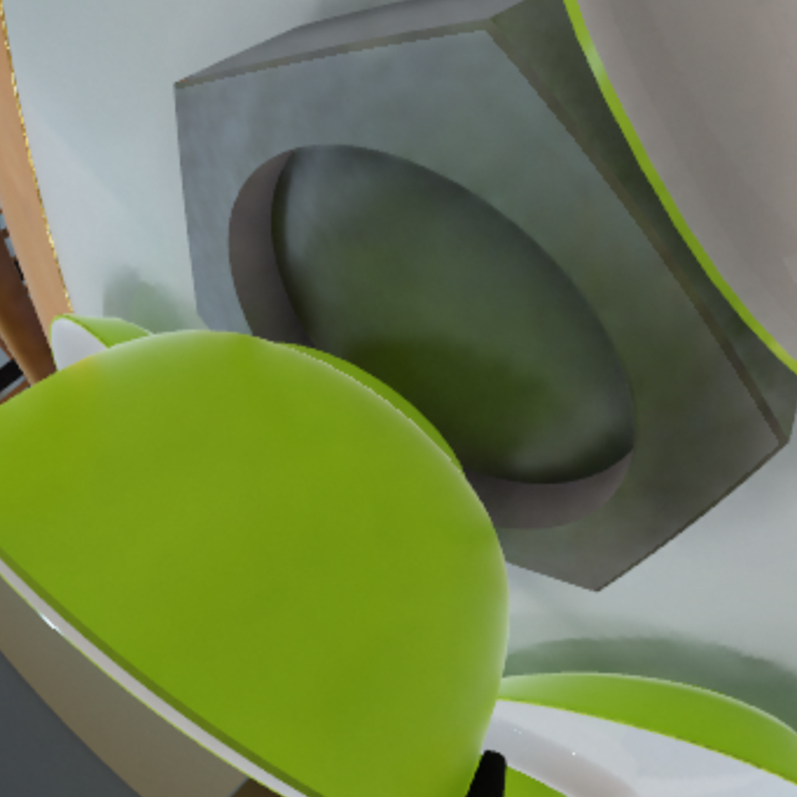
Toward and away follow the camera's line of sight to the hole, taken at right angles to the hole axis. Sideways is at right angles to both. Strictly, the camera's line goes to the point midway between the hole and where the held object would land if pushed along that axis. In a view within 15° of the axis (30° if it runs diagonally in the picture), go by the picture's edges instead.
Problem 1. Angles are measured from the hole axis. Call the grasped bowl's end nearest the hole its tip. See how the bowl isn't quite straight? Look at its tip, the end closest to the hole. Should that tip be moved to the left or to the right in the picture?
Right

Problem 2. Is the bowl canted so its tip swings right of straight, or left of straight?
Left

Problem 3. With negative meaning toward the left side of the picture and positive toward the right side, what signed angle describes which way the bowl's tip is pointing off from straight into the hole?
-5°

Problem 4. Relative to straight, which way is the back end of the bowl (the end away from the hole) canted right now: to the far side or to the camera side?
Camera side

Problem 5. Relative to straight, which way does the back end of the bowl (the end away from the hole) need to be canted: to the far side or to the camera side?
Far side

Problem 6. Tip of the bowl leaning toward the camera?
No

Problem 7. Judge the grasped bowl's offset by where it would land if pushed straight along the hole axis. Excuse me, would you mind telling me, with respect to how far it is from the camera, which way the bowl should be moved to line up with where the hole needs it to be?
Nearer the camera

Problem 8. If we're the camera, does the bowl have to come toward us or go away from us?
toward us

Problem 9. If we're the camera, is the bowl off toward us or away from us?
away from us
